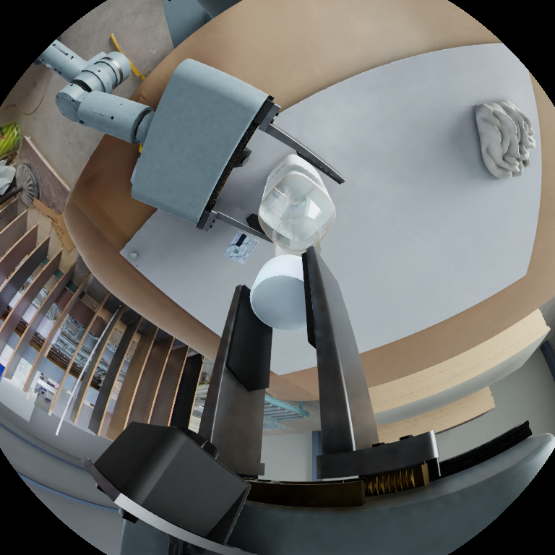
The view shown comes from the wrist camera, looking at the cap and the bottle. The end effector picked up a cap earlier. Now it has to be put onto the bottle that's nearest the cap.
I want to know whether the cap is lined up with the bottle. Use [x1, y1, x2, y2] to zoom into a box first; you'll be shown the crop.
[190, 180, 360, 350]
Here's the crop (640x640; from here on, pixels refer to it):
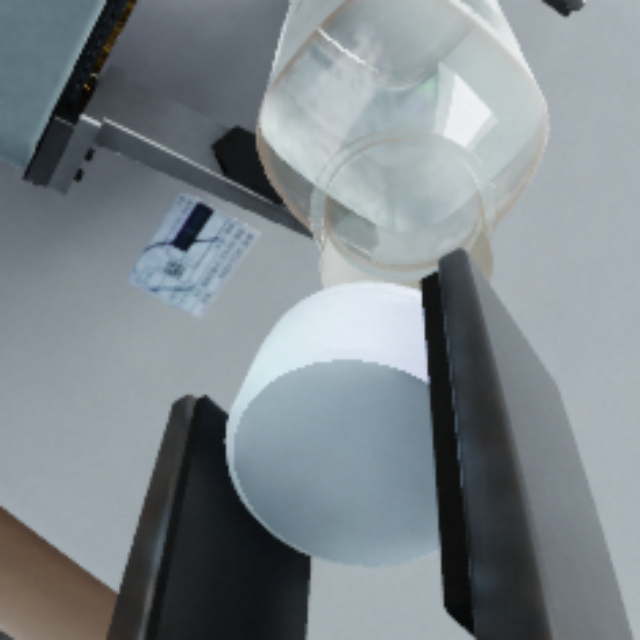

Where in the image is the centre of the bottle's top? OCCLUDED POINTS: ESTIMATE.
(407, 269)

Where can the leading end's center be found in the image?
(375, 393)

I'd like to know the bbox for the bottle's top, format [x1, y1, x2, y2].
[320, 195, 493, 335]

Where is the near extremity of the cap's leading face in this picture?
(374, 281)

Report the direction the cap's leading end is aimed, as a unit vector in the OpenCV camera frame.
[0.17, -0.49, 0.86]

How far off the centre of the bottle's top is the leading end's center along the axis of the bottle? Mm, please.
37.0 mm

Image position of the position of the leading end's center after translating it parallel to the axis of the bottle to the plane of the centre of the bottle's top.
(374, 256)

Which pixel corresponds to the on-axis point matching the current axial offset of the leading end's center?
(414, 406)

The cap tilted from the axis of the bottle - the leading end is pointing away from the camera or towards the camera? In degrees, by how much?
away, 13°

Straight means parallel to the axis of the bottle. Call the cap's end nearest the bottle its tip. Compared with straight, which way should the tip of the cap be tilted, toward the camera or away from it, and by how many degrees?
Toward the camera, 13°

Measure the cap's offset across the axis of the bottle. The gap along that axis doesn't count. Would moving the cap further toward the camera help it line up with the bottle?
No

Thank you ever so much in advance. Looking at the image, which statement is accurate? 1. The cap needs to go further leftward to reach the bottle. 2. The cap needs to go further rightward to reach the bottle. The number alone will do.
2

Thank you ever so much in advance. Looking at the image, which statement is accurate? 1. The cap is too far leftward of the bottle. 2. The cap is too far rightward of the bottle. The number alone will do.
1
